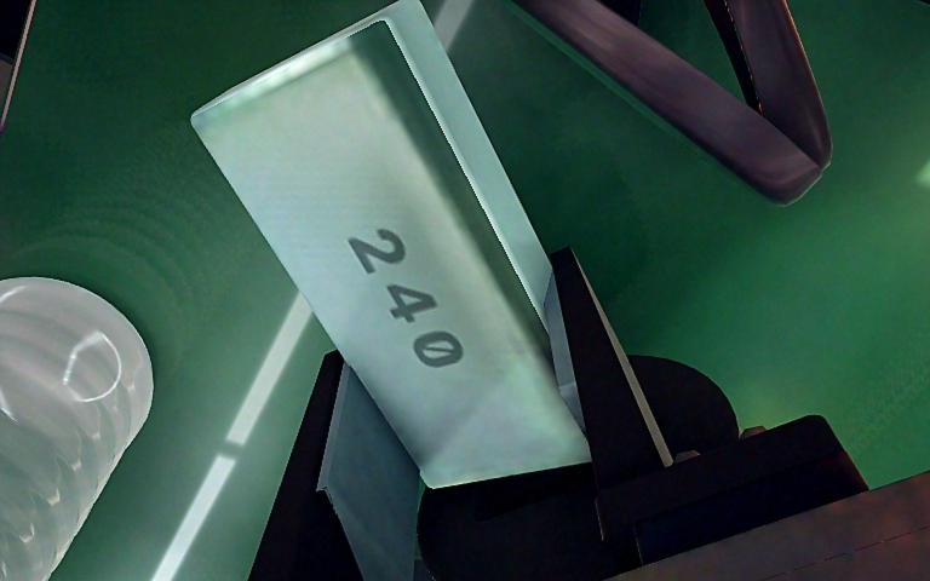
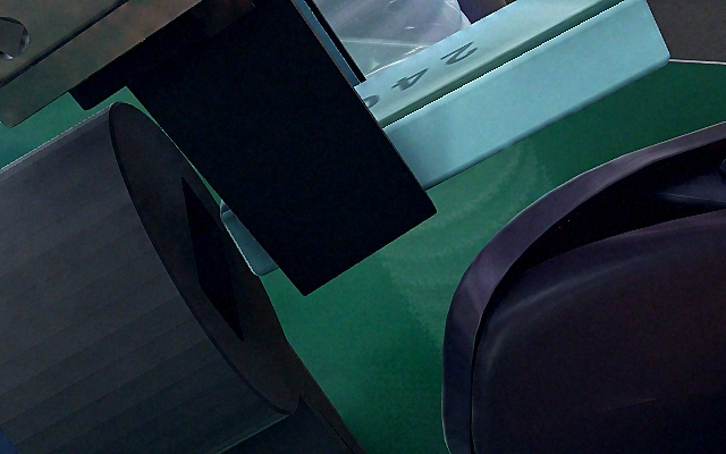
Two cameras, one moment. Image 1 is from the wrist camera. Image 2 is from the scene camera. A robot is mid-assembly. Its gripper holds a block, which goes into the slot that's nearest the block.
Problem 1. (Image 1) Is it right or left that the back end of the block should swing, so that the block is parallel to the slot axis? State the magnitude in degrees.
0°
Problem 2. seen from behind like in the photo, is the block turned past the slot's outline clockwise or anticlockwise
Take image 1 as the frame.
clockwise
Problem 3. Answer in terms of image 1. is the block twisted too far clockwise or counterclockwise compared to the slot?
clockwise
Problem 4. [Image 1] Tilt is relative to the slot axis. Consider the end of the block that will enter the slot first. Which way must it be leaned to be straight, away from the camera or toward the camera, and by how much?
Away from the camera, 2°
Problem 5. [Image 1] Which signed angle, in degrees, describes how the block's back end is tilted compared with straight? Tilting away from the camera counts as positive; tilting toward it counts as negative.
+2°
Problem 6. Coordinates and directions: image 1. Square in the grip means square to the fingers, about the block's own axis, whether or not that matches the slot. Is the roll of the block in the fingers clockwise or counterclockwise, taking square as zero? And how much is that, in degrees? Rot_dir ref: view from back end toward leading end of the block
clockwise, 15°
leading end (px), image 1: (524, 451)
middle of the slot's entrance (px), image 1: (566, 463)
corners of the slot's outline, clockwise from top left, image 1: (474, 471), (655, 404), (672, 454), (473, 524)
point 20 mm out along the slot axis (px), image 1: (527, 394)
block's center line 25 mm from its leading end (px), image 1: (471, 358)
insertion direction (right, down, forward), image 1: [0.44, 0.79, 0.42]
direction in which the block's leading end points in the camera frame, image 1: [0.45, 0.81, 0.38]
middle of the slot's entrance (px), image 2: (210, 255)
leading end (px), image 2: (236, 215)
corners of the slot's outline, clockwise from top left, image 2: (180, 173), (220, 227), (244, 345), (200, 287)
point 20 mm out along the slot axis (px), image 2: (295, 207)
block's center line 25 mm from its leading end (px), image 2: (344, 158)
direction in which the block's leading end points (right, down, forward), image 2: [-0.88, 0.46, 0.07]
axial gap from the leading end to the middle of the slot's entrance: 7.8 mm
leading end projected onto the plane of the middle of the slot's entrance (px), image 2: (204, 233)
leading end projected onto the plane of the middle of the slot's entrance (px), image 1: (539, 477)
